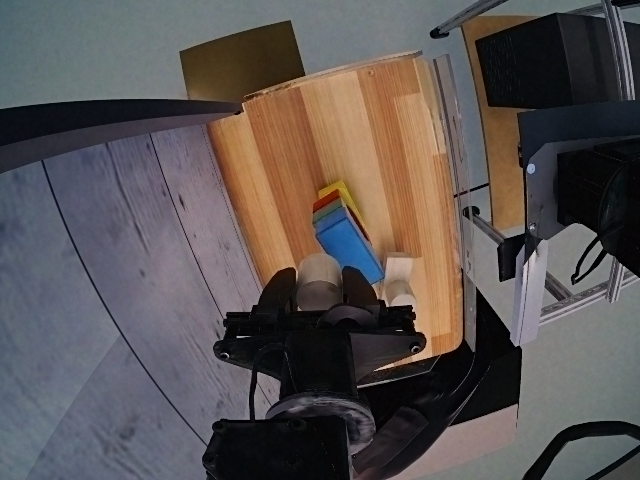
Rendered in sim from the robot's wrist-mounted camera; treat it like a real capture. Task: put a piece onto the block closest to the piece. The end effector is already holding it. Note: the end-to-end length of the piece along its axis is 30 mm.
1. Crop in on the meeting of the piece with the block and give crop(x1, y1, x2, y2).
crop(210, 170, 460, 420)
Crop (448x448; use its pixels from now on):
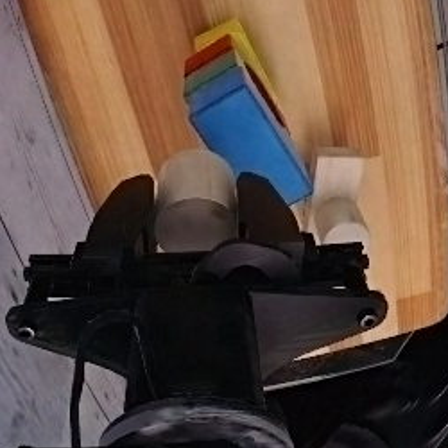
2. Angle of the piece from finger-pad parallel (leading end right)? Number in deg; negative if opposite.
0
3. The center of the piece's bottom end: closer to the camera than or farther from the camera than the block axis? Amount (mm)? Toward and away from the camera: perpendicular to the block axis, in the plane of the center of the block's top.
closer, 7.0 mm
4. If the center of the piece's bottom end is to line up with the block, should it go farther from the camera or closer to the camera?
farther
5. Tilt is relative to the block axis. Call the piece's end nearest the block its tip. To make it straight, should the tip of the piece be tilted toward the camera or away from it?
The tip should be tilted 6° away from the camera.
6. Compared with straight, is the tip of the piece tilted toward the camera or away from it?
The tip is tilted 6° toward the camera.
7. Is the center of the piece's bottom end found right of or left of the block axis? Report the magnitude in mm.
left, 23.6 mm
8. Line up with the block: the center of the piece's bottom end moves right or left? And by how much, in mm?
right, 23.6 mm
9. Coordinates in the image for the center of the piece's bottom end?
[196, 180]
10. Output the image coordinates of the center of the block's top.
[253, 158]
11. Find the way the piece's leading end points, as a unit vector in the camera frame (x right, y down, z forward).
[0.00, -0.48, 0.88]
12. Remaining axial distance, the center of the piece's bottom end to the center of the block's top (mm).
28.4 mm
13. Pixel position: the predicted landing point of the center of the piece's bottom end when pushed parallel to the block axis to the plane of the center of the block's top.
[196, 148]
